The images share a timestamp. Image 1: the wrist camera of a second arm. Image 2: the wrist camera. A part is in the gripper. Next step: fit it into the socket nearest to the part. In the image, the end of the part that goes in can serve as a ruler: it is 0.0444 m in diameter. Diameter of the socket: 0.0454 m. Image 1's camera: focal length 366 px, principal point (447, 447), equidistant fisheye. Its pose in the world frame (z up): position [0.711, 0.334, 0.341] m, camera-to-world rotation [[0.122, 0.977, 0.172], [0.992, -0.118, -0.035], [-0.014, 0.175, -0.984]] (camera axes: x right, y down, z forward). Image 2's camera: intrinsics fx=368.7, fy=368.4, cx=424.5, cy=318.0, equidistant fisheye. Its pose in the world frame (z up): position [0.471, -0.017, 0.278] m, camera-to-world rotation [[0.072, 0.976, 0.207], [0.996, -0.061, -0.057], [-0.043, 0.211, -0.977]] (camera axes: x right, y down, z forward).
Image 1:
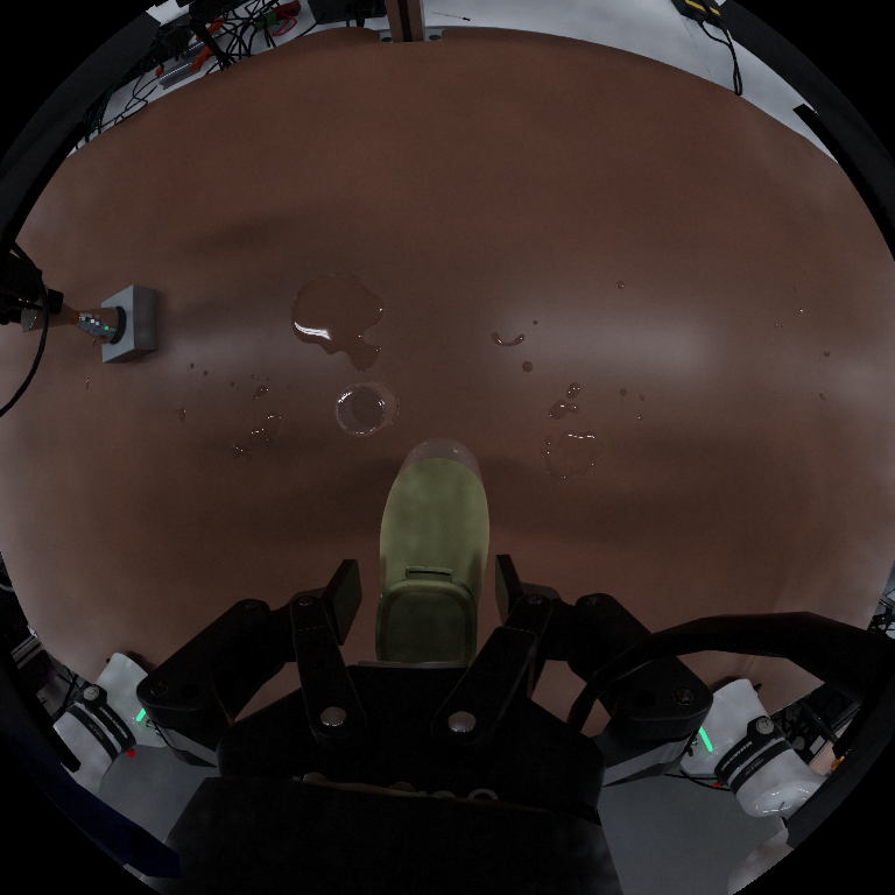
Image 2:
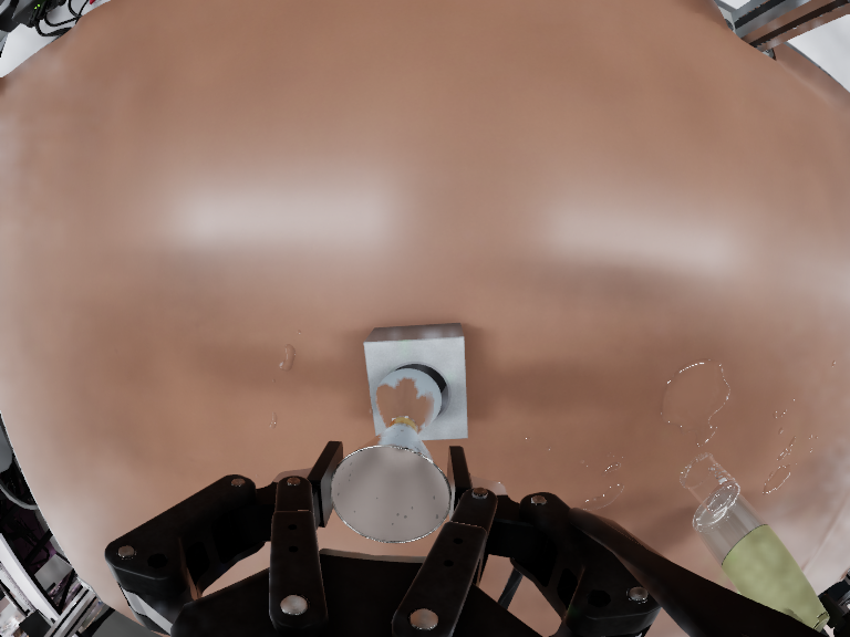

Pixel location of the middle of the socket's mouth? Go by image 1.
(115, 325)

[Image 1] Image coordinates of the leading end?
(107, 325)

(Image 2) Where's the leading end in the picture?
(408, 400)

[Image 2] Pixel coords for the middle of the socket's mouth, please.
(415, 394)

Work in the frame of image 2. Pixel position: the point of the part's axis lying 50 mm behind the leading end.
(402, 430)

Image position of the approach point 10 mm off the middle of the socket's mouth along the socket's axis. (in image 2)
(414, 400)

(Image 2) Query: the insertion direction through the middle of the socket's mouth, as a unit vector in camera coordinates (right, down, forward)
[0.04, -0.21, 0.98]

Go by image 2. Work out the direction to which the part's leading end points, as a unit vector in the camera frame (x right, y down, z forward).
[0.02, -0.12, 0.99]

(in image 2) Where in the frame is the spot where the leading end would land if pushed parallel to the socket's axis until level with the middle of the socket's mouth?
(409, 394)

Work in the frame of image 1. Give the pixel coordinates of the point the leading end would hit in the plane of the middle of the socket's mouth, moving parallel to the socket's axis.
(113, 325)

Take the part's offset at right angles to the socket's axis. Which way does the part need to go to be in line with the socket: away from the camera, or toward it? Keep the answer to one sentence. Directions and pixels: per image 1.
It needs to go toward the camera.

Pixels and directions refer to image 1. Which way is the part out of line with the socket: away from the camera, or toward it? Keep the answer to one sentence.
It is out of line away from the camera.

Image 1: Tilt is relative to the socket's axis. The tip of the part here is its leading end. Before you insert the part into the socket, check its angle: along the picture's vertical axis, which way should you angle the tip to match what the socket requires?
Up
